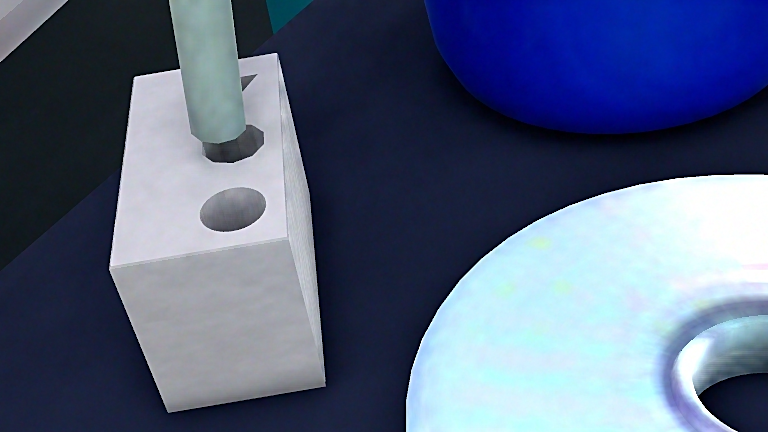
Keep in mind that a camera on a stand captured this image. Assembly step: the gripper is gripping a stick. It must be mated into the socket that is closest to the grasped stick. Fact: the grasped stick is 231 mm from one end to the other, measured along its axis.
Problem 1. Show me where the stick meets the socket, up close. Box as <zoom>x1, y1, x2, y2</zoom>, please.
<zoom>110, 0, 390, 280</zoom>
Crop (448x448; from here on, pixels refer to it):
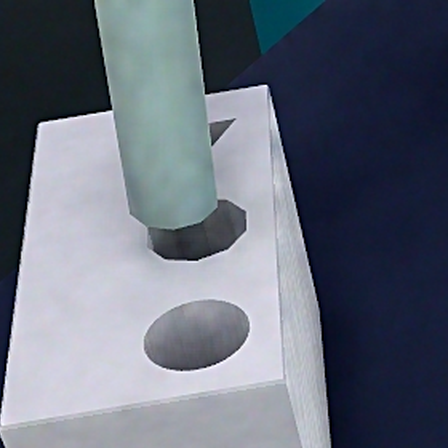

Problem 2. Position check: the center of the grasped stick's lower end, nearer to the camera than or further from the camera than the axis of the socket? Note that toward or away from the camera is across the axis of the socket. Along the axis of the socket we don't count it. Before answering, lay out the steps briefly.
Bottom at [173, 202], socket at [196, 229]
Gap along the axis ≈ 6.7 mm
Pushed straight in, it lands at [184, 239]
Its miss has a component of 6.6 px nearer to the camera
Scale that way ≈ 3.98 px/mm
Offset = 6.6 / 3.98 = 1.7 mm
Final answer: nearer

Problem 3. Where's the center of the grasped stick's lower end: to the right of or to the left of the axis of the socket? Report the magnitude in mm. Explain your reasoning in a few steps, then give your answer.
Bottom at [173, 202], socket at [196, 229]
Gap along the axis ≈ 6.7 mm
Pushed straight in, it lands at [184, 239]
Its miss has a component of 14.8 px to the left
Scale that way ≈ 6.9 px/mm
Offset = 14.8 / 6.9 = 2.1 mm
Final answer: 2.1 mm left
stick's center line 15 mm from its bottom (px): [160, 113]
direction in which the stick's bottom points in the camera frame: [0.02, 0.76, 0.65]
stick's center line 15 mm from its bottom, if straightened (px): [148, 114]
